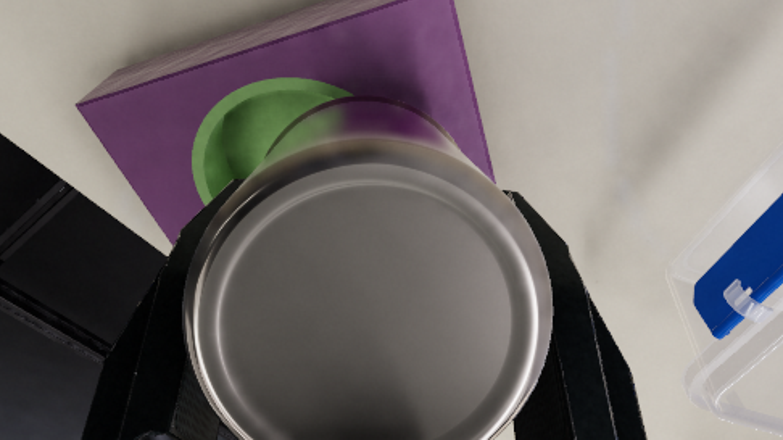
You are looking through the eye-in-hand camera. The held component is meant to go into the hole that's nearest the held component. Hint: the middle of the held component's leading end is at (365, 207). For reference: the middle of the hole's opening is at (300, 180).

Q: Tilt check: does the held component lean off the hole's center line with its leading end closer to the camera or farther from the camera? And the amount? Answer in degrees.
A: 23° farther
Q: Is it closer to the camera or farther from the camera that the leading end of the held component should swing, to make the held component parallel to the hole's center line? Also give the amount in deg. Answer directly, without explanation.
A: 23° closer
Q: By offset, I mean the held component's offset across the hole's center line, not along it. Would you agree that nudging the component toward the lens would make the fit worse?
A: Yes
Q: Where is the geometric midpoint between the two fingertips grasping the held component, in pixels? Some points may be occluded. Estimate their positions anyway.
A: (367, 194)
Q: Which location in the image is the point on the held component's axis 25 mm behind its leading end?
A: (366, 229)
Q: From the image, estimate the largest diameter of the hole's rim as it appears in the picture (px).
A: 195
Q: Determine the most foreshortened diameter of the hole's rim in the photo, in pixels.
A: 160
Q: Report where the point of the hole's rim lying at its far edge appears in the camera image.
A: (290, 252)
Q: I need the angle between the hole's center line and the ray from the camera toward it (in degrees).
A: 33
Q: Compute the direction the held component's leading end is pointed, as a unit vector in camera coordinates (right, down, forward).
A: [-0.05, -0.20, 0.98]
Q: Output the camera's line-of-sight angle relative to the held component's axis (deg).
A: 12
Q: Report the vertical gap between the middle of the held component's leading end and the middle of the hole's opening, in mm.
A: 24.2
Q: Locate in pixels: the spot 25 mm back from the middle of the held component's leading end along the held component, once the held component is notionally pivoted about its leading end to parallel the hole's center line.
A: (360, 268)
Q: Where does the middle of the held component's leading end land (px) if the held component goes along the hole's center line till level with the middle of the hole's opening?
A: (368, 162)
